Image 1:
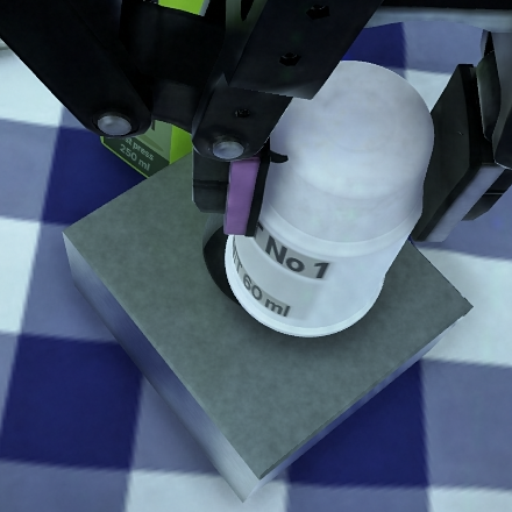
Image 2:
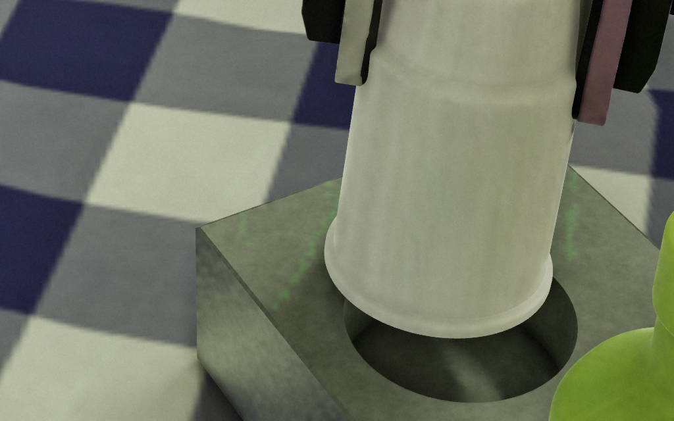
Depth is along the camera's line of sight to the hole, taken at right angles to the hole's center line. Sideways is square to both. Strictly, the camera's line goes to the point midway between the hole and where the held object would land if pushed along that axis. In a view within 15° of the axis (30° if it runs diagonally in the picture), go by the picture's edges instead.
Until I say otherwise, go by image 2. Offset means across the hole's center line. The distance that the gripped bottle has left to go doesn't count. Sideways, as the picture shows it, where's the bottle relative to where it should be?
Too far left
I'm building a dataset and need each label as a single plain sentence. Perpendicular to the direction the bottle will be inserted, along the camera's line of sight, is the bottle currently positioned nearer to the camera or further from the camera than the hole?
It is positioned further from the camera.
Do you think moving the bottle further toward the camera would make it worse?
No
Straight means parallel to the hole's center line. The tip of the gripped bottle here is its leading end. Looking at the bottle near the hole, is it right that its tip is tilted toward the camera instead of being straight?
Yes
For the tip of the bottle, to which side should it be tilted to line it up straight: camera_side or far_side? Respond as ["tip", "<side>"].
["tip", "far_side"]
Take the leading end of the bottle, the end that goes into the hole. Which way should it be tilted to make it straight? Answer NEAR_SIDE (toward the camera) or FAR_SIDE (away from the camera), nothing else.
FAR_SIDE
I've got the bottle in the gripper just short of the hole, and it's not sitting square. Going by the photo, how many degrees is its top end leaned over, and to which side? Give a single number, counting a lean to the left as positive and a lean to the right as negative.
-2°
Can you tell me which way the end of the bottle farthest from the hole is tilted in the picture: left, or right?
Right
